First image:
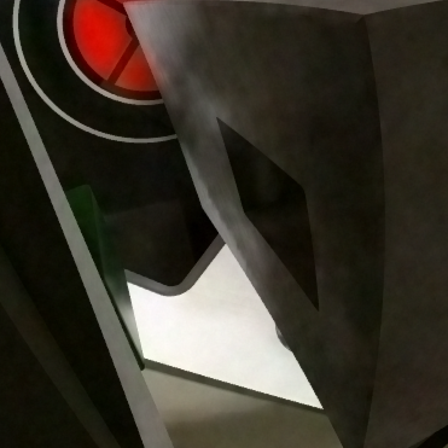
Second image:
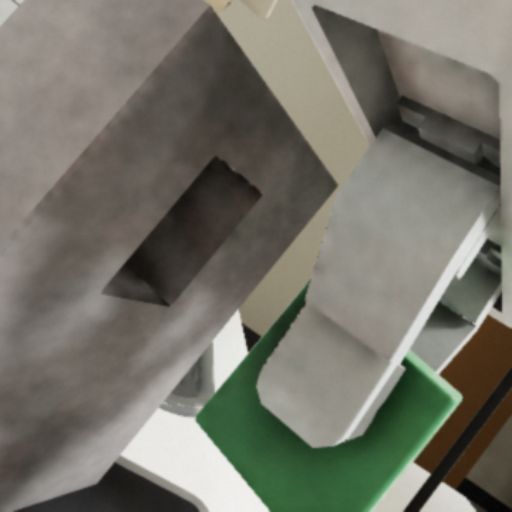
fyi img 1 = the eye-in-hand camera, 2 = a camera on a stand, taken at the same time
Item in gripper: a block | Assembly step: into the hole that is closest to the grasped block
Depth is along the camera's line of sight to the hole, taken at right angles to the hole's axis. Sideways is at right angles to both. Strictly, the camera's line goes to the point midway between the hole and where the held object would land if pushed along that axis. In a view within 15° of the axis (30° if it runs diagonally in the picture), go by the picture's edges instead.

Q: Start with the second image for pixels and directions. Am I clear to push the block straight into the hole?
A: Not yet. Tilt the block's tail end 2.0° up in the image and 3.2° away from the camera, pivoting on its leading end. Move the block 5 mm up in the image and 6 mm toward the camera. Then slide it straight in.
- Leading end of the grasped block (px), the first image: (115, 268)
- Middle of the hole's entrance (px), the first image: (266, 204)
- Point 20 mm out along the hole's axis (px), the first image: (173, 242)
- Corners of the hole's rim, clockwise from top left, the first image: (215, 115), (304, 188), (319, 313), (244, 213)
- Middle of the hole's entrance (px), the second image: (191, 237)
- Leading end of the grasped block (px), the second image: (278, 349)
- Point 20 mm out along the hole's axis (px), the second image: (247, 288)
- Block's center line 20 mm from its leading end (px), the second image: (340, 412)
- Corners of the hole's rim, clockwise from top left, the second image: (216, 154), (263, 193), (170, 307), (98, 293)
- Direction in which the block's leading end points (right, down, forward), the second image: [-0.72, -0.57, 0.38]
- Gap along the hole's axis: 33 mm
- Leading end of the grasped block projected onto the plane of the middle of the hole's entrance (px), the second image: (184, 262)
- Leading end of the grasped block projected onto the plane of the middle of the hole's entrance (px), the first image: (258, 208)
